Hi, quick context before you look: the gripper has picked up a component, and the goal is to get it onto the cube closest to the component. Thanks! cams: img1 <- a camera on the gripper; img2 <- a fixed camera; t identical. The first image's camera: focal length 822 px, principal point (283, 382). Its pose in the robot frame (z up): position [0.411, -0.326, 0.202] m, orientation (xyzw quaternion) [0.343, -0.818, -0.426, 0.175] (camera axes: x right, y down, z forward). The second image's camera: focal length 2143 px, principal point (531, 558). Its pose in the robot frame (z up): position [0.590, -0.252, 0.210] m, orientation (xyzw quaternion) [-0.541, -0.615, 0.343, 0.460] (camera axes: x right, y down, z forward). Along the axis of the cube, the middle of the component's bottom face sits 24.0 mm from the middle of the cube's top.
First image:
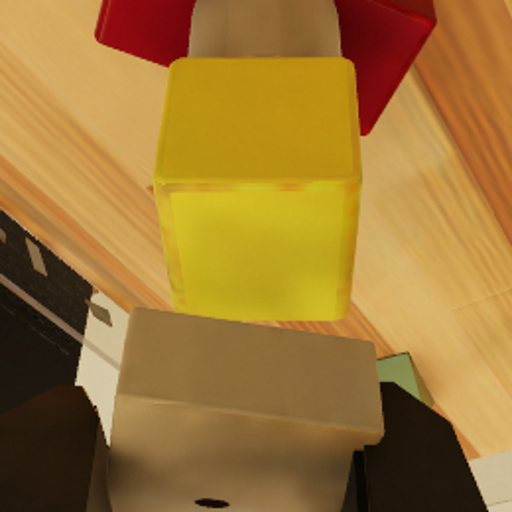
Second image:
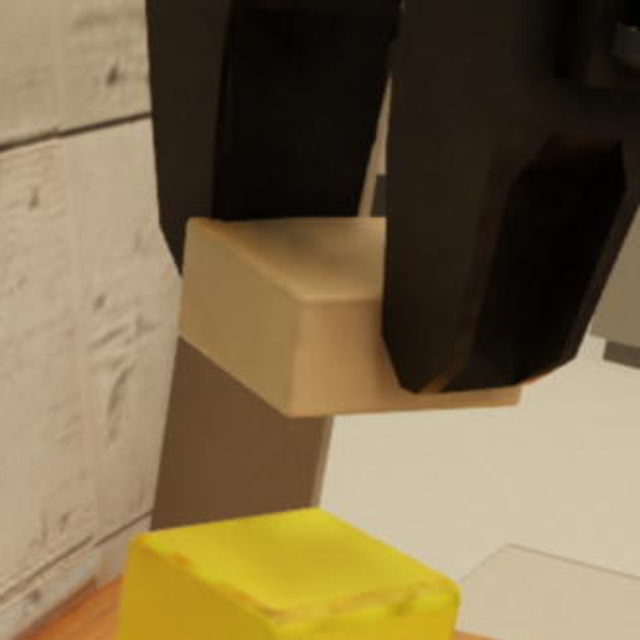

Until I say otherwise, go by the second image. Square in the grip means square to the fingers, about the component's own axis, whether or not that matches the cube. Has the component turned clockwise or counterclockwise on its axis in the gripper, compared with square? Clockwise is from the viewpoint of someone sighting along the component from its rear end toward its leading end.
clockwise
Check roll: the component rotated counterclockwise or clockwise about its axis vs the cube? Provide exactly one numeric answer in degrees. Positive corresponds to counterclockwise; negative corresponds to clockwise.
-13
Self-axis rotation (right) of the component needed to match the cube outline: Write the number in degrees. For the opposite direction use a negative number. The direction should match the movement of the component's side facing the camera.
+13
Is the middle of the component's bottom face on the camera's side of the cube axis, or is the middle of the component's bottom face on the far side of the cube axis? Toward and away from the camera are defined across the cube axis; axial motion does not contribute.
camera's side
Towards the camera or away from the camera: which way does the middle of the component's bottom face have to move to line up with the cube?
away
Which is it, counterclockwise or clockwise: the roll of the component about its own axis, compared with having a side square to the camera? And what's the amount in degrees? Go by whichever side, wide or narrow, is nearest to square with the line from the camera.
counterclockwise, 30°
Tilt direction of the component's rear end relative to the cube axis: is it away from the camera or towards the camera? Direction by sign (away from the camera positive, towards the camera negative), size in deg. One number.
-1
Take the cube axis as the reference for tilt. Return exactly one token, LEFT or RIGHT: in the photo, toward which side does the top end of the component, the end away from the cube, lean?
LEFT
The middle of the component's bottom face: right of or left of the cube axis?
right
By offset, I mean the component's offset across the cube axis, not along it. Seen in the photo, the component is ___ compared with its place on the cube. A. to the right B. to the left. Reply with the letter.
A
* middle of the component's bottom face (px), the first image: (234, 394)
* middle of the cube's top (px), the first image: (259, 262)
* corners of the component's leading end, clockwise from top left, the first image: (130, 302), (376, 338), (314, 465), (113, 443)
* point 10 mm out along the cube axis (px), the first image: (257, 314)
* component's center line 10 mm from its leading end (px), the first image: (232, 459)
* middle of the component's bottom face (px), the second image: (345, 371)
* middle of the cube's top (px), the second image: (299, 554)
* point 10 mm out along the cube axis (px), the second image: (313, 476)
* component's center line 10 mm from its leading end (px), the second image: (356, 286)
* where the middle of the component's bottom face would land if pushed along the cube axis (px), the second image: (312, 563)
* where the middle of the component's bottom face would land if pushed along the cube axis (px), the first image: (241, 261)
